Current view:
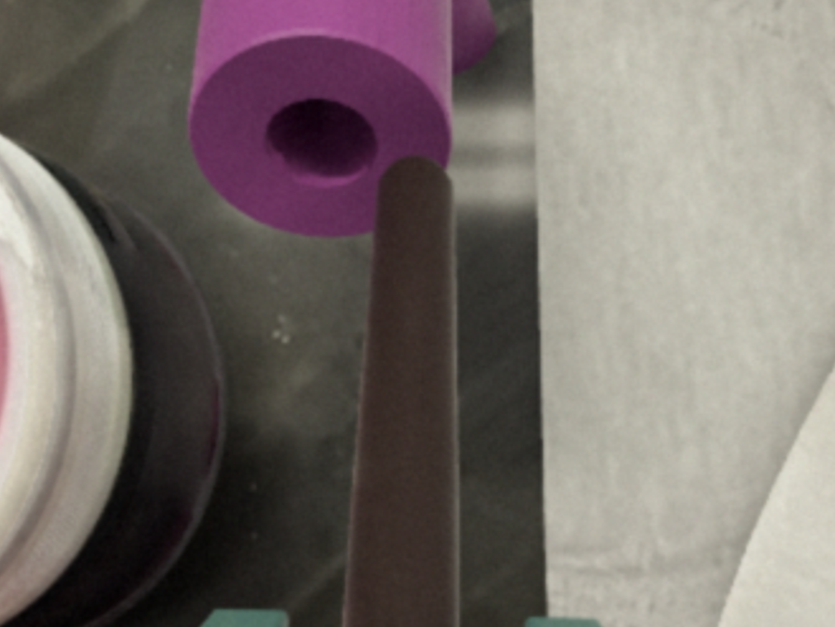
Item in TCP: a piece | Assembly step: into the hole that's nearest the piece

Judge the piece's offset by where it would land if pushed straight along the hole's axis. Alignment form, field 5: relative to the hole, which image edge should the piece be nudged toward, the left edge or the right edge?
Left edge
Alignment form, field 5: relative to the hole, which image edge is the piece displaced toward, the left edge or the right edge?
Right edge
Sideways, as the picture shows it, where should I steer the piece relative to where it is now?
Further left
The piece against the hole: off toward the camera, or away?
toward the camera
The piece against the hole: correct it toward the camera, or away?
away
